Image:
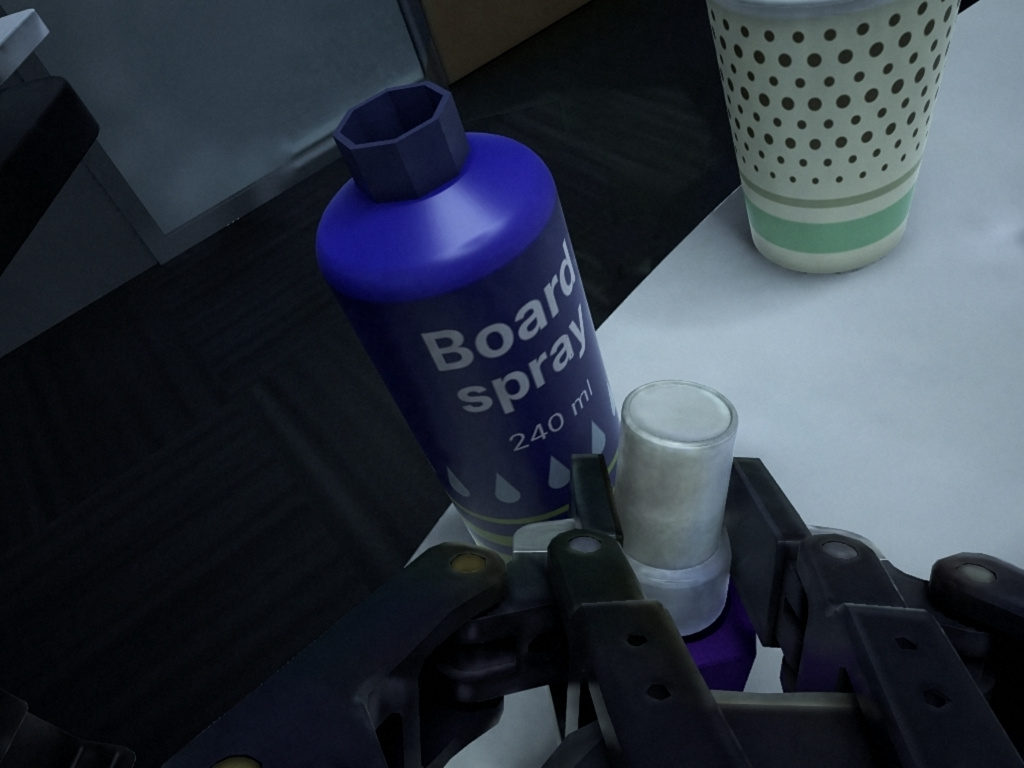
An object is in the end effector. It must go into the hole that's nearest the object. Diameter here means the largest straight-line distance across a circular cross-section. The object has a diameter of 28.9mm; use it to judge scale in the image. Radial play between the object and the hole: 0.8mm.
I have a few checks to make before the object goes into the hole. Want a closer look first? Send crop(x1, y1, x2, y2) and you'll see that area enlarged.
crop(460, 310, 870, 720)
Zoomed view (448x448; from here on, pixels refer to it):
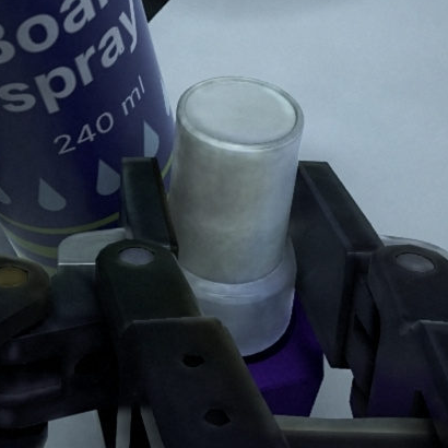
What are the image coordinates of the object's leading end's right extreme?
(290, 317)
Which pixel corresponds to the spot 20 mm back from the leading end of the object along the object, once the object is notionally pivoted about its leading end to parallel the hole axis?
(233, 227)
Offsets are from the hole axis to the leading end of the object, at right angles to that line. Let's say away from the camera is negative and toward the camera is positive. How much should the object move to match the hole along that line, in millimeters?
-1.6 mm
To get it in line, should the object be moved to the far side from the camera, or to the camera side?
To the far side from the camera, 1.6 mm.
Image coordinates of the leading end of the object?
(216, 300)
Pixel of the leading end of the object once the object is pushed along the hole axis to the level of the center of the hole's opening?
(214, 307)
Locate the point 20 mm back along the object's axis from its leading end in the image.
(226, 226)
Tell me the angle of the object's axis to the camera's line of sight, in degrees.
42.7
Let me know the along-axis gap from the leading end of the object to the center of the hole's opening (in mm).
2.1
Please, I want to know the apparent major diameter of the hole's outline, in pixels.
155
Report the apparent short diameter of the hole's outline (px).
112
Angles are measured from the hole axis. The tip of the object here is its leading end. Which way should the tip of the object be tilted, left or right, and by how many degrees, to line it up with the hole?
Left, 3.8 degrees
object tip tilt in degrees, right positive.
3.8
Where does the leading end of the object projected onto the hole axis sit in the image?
(221, 295)
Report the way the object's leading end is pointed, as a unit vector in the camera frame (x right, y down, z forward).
[0.01, 0.83, 0.56]
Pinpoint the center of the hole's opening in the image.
(219, 302)
